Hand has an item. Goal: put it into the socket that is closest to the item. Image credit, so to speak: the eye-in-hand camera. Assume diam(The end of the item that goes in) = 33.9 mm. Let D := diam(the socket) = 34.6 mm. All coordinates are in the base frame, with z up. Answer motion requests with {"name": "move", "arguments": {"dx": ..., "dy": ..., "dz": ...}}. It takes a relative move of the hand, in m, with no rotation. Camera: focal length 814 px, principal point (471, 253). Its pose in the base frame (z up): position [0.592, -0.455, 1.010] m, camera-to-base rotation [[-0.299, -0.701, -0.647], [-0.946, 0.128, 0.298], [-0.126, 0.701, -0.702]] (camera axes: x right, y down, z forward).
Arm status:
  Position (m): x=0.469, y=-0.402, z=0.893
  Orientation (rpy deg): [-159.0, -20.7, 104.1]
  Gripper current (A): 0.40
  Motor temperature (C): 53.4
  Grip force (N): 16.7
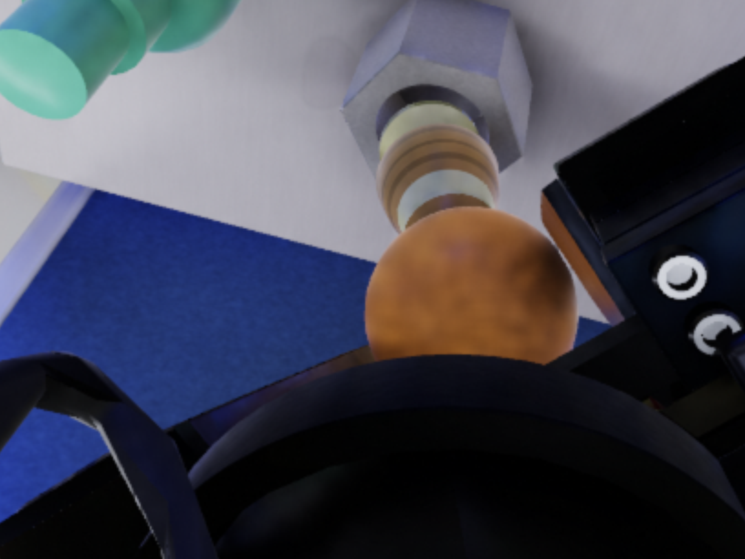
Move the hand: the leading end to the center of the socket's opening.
{"name": "move", "arguments": {"dx": 0.000, "dy": 0.000, "dz": -0.007}}
